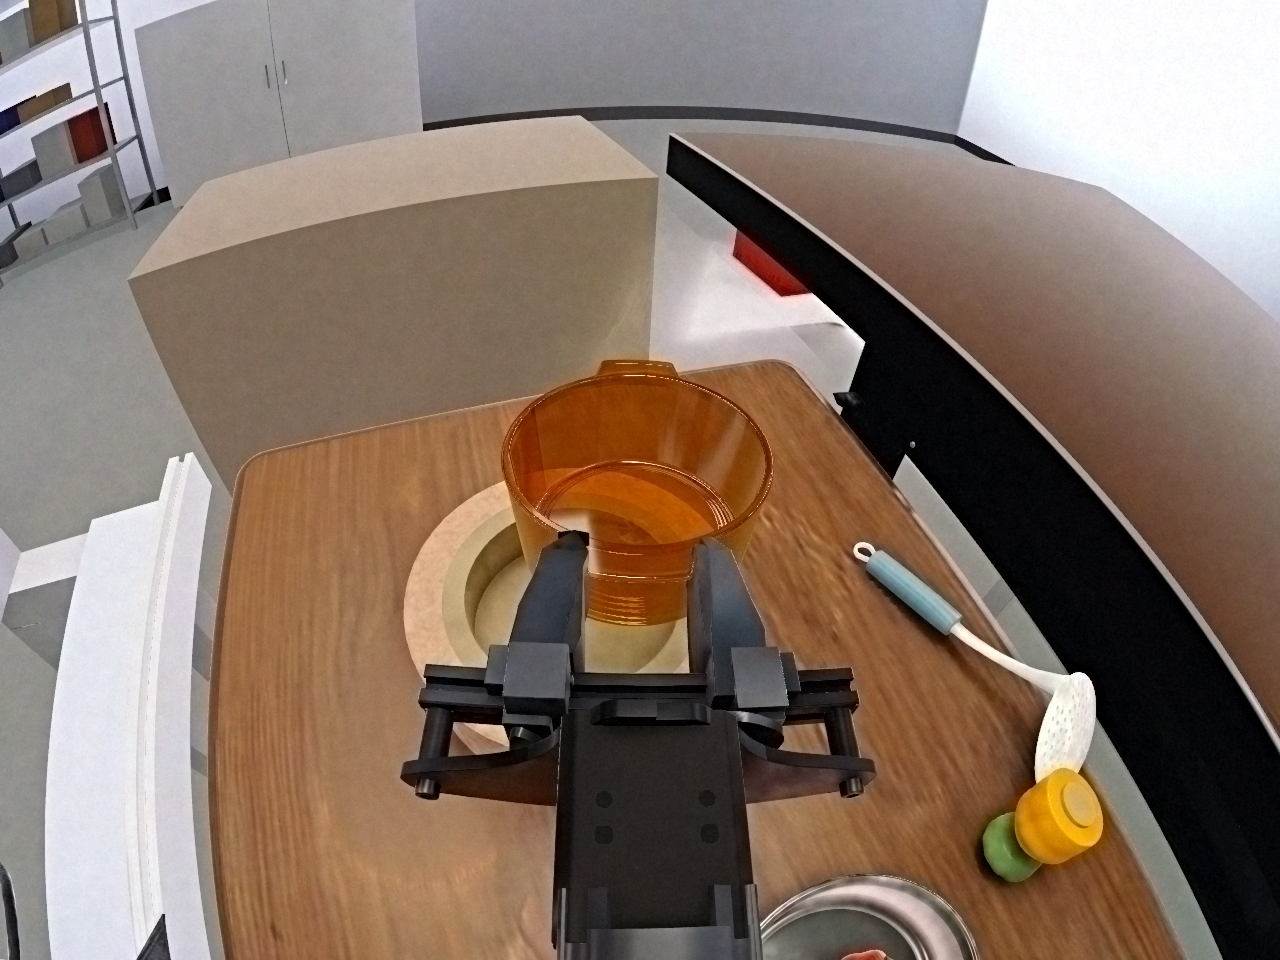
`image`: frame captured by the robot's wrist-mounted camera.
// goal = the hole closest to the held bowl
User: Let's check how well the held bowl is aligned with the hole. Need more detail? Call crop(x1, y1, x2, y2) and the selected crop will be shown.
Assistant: crop(390, 200, 1000, 810)
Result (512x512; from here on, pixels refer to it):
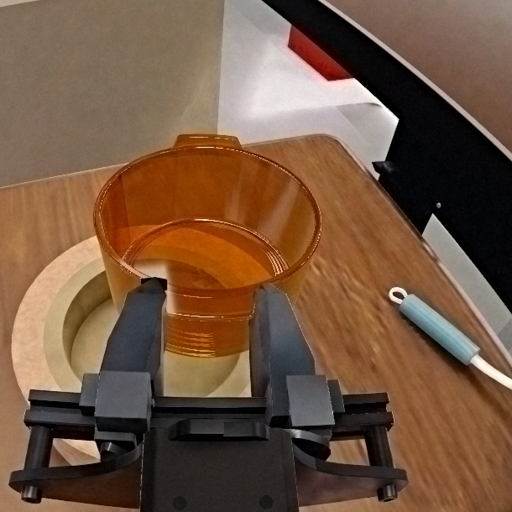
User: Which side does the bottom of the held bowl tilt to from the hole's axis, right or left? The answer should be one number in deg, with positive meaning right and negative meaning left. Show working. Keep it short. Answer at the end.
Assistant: Bottom at (204, 280)
30 mm back along its center line: (207, 227)
If it were straight, that would be at (208, 231)
The difference has a component of 0.9 px left
At about 2.65 px/mm, that's 0.9 / 2.65 = 0.3 mm
Its upper end leans asin(0.3 / 30) = 1° that way, so its bottom points right
Answer: 1
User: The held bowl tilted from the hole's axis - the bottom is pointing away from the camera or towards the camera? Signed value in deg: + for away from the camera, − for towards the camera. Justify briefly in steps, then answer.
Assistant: If it were straight, the held bowl would be seen about 38° from end-on
It's seen about 42° from end-on
Its upper end leans 42 - 38 = 4° away from the camera, so its bottom points towards the camera
Answer: -4
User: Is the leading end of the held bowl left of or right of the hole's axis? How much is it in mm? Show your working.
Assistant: Bottom at (204, 280), hole at (152, 327)
Gap along the axis ≈ 27.1 mm
Pushed straight in, it lands at (201, 316)
Its miss has a component of 48.6 px right
Scale that way ≈ 2.19 px/mm
Offset = 48.6 / 2.19 = 22.2 mm
Answer: 22.2 mm right
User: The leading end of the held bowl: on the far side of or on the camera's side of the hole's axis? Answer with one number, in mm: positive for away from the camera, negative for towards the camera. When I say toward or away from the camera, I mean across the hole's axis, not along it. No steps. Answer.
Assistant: 6.3
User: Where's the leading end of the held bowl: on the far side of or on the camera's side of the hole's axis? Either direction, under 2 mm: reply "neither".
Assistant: far side
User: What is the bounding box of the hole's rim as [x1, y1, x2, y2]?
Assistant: [62, 258, 243, 411]
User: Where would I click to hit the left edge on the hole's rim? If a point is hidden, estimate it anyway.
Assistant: (63, 324)
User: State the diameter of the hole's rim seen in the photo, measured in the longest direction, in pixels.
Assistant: 182
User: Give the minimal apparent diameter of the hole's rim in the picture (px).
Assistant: 152
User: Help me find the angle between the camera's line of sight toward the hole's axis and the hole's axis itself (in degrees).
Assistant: 33
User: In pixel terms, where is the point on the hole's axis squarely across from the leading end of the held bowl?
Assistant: (150, 291)
